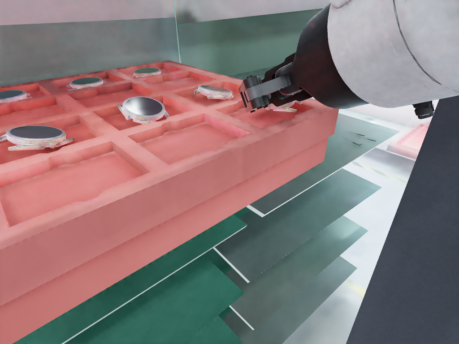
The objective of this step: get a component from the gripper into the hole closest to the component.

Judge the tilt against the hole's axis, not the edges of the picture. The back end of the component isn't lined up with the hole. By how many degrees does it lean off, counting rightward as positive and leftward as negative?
+3°
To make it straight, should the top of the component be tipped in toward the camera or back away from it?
It should be tipped 6 degrees back away from the camera.
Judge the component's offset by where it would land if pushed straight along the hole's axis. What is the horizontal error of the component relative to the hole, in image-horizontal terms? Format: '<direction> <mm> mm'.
right 9.9 mm
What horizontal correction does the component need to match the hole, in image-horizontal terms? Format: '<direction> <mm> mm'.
left 9.9 mm
